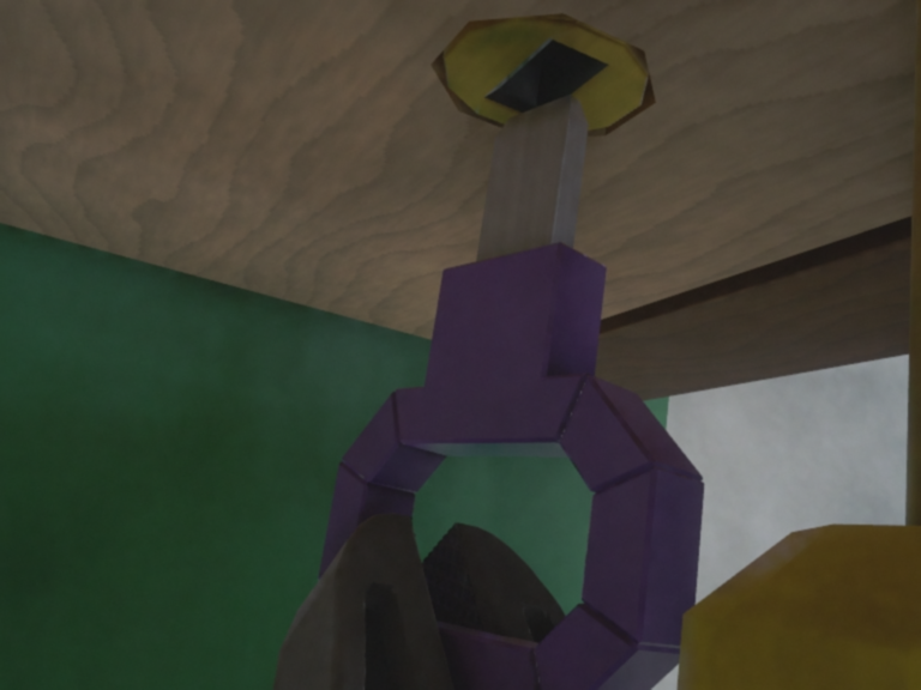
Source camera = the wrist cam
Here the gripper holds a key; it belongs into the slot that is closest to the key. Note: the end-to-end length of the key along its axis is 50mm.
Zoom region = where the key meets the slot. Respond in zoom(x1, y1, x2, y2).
zoom(260, 0, 760, 500)
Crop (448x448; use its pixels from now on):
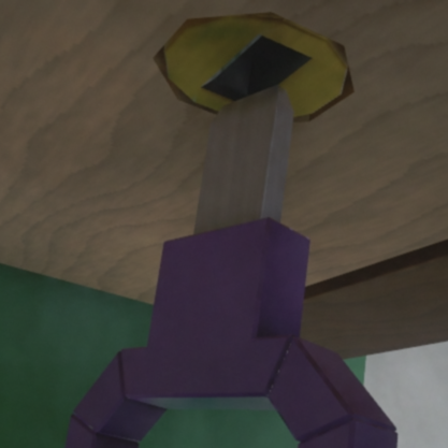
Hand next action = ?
Roll the key 16° anticlockwise, as seen from its rear end. Then slide it straight in.
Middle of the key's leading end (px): (253, 96)
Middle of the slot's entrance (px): (253, 73)
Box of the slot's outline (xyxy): [210, 40, 305, 102]
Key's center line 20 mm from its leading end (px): (227, 287)
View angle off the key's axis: 60°
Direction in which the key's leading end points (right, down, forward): [0.15, -0.96, 0.25]
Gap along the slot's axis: 2 mm
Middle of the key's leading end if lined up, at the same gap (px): (249, 95)
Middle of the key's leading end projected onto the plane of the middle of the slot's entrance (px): (257, 75)
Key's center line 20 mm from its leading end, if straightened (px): (224, 287)
